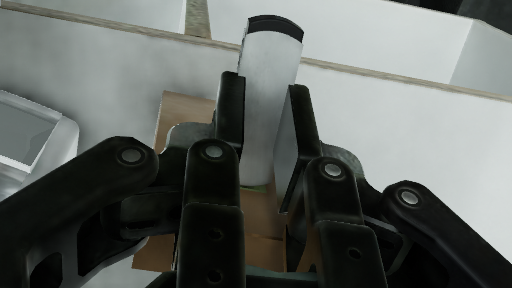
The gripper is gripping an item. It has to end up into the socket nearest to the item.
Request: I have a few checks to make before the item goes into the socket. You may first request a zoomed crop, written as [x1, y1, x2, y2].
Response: [120, 30, 370, 280]
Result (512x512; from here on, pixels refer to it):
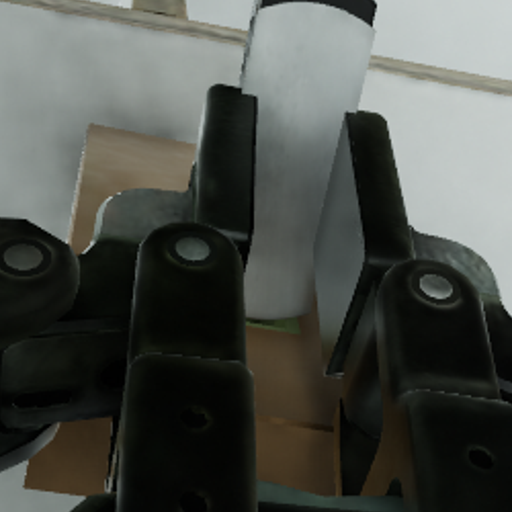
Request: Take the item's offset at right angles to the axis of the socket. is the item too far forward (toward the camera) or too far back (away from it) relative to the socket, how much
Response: too far forward, 2.1 mm
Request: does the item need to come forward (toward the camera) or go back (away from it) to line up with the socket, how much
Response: back, 2.1 mm
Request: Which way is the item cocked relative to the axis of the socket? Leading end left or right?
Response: Right
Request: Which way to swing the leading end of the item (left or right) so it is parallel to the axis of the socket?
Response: Left
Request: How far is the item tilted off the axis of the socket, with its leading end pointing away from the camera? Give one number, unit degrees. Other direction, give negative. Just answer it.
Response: 0
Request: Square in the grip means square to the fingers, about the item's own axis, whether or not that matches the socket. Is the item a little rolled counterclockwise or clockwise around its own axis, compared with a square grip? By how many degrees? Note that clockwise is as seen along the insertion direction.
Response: 1 degree counterclockwise
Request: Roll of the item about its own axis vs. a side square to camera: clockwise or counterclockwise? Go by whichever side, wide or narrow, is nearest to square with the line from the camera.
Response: Counterclockwise
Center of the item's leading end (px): [252, 314]
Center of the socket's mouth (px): [230, 305]
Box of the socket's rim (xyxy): [175, 282, 286, 328]
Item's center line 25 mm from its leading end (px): [282, 173]
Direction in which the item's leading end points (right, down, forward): [-0.19, 0.90, 0.39]
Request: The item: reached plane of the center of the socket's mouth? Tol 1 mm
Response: Yes
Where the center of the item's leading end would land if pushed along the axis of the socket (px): [251, 317]
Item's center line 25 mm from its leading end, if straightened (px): [290, 176]
